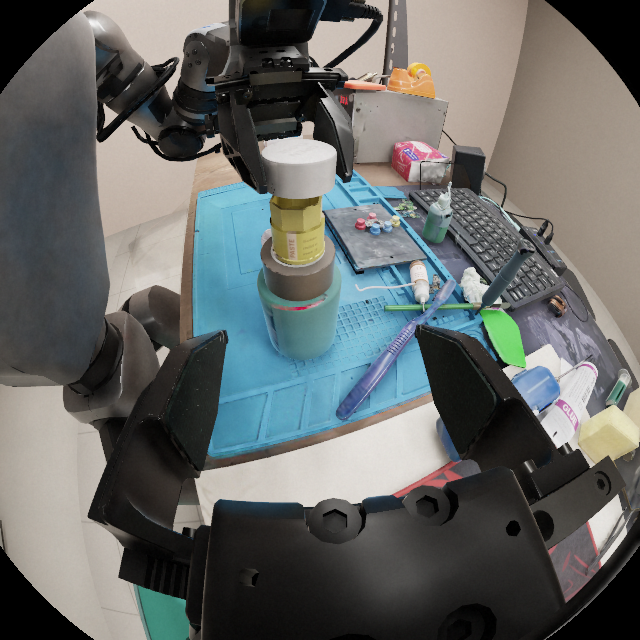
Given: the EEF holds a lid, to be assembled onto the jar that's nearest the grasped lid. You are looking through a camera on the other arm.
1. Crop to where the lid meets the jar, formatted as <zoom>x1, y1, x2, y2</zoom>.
<zoom>220, 110, 360, 250</zoom>
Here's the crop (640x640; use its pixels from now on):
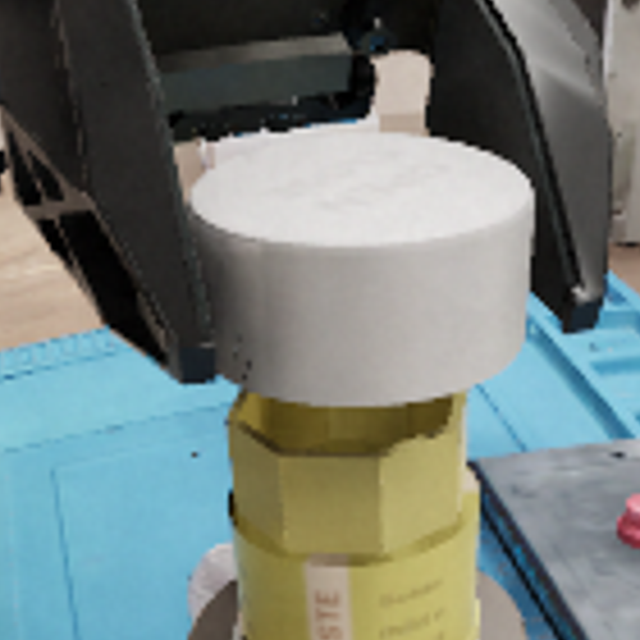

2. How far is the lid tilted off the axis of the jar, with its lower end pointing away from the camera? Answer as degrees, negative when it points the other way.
2

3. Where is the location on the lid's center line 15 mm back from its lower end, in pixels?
[360, 201]

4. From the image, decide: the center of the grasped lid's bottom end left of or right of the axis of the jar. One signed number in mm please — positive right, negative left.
2

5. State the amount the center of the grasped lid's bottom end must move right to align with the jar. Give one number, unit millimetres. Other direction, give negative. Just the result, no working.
-2

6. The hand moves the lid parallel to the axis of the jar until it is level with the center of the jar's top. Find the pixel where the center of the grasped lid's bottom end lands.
[366, 453]

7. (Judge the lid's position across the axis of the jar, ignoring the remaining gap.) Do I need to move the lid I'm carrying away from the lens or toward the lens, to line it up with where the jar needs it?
I need to move it away from the lens.

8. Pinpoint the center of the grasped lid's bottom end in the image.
[362, 328]

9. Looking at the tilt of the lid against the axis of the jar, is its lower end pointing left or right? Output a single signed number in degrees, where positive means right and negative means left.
-1

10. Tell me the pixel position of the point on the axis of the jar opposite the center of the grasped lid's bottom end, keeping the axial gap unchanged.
[344, 280]

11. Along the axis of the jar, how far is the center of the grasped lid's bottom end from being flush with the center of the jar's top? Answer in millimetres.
16 mm

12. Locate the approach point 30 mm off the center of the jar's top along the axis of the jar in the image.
[340, 171]

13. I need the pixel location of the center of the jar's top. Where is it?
[349, 398]

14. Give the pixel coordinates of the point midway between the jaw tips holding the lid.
[400, 338]

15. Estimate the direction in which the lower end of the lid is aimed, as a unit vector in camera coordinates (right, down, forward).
[-0.03, 0.56, 0.83]

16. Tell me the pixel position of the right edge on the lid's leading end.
[523, 326]

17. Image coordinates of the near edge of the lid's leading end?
[365, 406]
